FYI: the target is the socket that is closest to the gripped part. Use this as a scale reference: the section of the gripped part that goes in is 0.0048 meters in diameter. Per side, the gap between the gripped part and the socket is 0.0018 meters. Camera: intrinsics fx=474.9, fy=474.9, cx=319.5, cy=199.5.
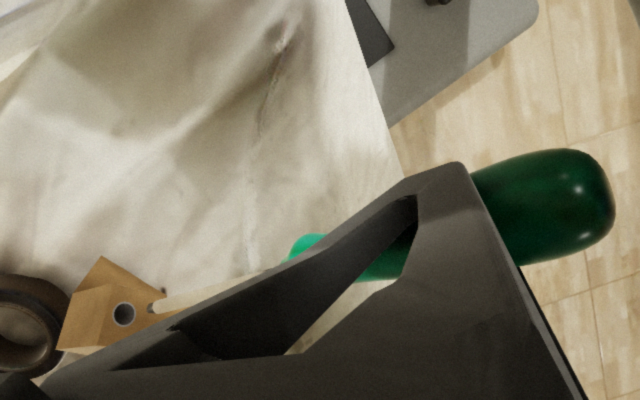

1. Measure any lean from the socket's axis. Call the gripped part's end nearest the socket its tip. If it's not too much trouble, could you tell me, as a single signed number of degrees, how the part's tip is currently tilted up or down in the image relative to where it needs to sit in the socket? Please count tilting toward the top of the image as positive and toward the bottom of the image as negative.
-3°
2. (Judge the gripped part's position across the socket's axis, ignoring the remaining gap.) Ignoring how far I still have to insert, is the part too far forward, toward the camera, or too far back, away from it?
It's too far forward.
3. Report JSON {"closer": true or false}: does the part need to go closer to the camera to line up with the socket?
{"closer": false}
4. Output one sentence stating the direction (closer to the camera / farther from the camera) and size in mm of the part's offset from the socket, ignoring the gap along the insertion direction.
The part is 3 mm closer to the camera.
